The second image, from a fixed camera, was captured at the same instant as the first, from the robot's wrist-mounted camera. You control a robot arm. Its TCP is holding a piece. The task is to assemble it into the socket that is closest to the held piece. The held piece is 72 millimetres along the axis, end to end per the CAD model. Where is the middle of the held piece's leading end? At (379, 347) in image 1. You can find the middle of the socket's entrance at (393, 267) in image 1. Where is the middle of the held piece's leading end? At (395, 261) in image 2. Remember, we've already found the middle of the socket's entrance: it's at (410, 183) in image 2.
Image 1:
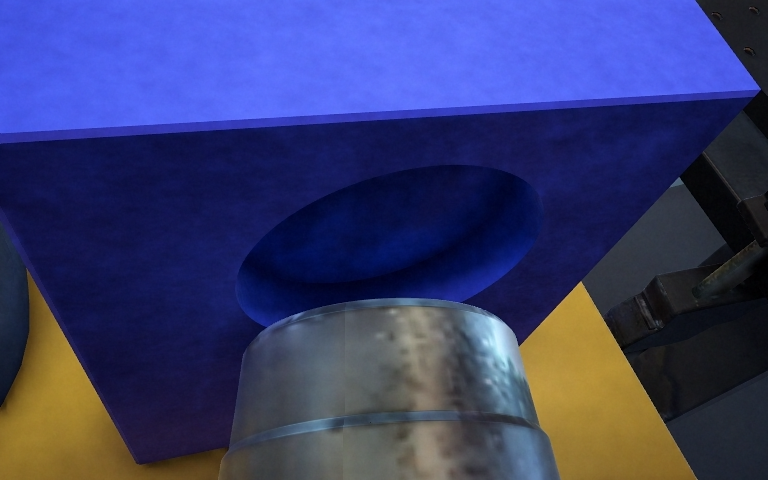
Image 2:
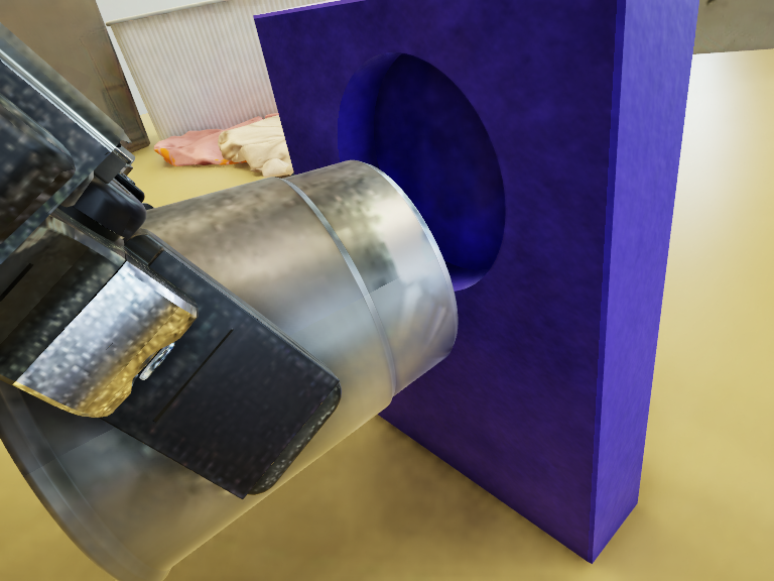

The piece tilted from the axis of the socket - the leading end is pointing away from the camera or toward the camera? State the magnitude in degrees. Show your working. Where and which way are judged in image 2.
If it were straight, the piece would be seen about 57° from end-on
It's seen about 68° from end-on
Its back end leans 68 - 57 = 11° away from the camera, so its leading end points toward the camera
So: toward, 11°
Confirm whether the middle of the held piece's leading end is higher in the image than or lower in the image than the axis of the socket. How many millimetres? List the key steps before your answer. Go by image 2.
Leading end at (395, 261), socket at (410, 183)
Gap along the axis ≈ 7.1 mm
Pushed straight in, it lands at (417, 249)
Its miss has a component of 61.7 px down in the image
Scale that way ≈ 4.4 px/mm
Offset = 61.7 / 4.4 = 14.0 mm
So: lower, 14.0 mm
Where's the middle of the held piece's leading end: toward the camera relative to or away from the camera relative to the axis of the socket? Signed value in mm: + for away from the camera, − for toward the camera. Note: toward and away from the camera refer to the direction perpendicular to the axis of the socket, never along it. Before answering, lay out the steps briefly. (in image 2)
Image 2: leading end at (395, 261), socket at (410, 183)
Image 1: leading end at (379, 347), socket at (393, 267)
Let g be the gap along the axis, d the offset away from image 2's camera, and s the offset downward in image 2
s ≈ 14.0 mm
In image 2 it looks 10.5 mm out along the axis: 0.78 g + 0.62 d - 0.05 s = 10.5
In image 1 it looks -6.6 mm across the axis (right is positive): -0.99 d + 0.16 s = -6.6
Solving: g = 7.3 mm, d = 8.9 mm
So: 8.9
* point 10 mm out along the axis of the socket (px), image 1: (409, 322)
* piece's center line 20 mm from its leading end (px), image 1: (386, 463)
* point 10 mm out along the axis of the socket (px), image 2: (376, 199)
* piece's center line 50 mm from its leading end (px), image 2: (187, 370)
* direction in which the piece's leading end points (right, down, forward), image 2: [0.83, -0.45, 0.34]
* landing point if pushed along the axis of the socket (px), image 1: (370, 312)
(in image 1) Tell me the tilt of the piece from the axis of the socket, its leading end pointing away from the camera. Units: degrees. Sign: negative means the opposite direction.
-1
